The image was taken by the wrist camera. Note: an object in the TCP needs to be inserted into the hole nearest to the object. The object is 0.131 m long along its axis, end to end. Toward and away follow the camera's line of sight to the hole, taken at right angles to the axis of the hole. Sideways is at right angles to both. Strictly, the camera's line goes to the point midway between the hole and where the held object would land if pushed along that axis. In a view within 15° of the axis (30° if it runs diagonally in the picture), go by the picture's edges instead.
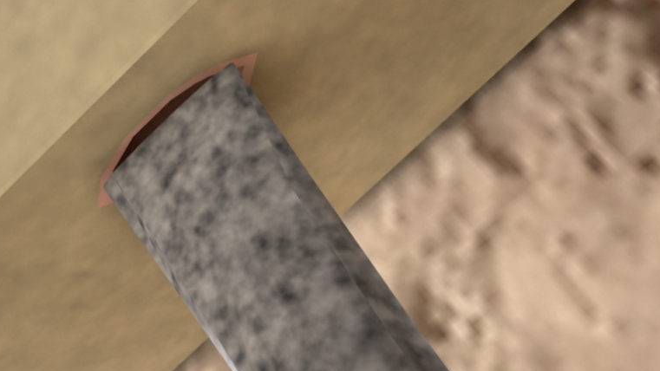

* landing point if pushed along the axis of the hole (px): (159, 115)
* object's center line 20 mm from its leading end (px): (245, 237)
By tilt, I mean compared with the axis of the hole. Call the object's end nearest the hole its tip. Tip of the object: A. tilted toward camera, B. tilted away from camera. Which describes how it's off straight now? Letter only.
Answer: B
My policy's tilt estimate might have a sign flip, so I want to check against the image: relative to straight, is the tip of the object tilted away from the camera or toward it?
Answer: The tip is tilted away from the camera.
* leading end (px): (166, 124)
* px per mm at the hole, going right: 7.4
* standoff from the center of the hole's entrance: 2 mm
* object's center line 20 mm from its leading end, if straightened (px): (249, 238)
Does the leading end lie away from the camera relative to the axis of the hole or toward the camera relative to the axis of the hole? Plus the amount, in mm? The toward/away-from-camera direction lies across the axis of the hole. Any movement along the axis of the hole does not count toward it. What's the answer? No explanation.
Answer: 6 mm toward
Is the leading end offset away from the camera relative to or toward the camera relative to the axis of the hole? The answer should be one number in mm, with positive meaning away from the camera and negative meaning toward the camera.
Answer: -6
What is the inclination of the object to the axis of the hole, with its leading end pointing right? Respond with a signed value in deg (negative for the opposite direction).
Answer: 1
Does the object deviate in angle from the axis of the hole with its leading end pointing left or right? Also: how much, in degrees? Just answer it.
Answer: 1° right
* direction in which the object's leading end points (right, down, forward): [-0.47, -0.64, 0.60]
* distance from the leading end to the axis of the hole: 6 mm
